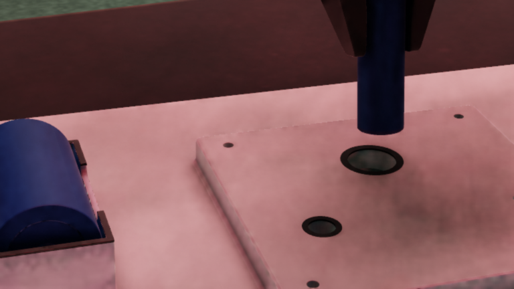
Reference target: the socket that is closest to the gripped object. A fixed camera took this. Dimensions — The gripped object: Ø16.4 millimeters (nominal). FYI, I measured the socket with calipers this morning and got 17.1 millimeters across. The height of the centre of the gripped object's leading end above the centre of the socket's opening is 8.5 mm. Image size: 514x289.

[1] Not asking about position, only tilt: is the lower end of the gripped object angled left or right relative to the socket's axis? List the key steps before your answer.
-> Lower end at [380, 128]
30 mm back along its center line: [381, 45]
If it were straight, that would be at [386, 50]
The difference has a component of 5.8 px left
At about 2.93 px/mm, that's 5.8 / 2.93 = 2.0 mm
Its top leans asin(2.0 / 30) = 4° that way, so its lower end points right
=> right
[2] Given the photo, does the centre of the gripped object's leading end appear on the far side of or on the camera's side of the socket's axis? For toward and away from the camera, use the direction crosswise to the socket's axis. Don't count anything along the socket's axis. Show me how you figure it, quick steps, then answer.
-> Lower end at [380, 128], socket at [371, 159]
Gap along the axis ≈ 8.5 mm
Pushed straight in, it lands at [378, 149]
Its miss has a component of 10.6 px away from the camera
Scale that way ≈ 1.32 px/mm
Offset = 10.6 / 1.32 = 8.0 mm
=> far side
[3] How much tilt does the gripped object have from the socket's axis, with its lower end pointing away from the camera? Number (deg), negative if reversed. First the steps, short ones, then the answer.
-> If it were straight, the gripped object would be seen about 63° from end-on
It's seen about 72° from end-on
Its top leans 72 - 63 = 9° away from the camera, so its lower end points towards the camera
=> -9
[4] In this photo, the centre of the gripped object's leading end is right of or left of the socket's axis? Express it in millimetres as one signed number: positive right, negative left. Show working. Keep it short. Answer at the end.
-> Lower end at [380, 128], socket at [371, 159]
Gap along the axis ≈ 8.5 mm
Pushed straight in, it lands at [378, 149]
Its miss has a component of 6.3 px right
Scale that way ≈ 2.84 px/mm
Offset = 6.3 / 2.84 = 2.2 mm
=> +2.2
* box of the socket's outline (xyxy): [347, 148, 396, 171]
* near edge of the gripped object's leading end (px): [379, 135]
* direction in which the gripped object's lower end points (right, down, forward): [0.03, 0.95, 0.31]
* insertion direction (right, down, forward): [-0.02, 0.89, 0.46]
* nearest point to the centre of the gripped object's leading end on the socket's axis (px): [373, 138]
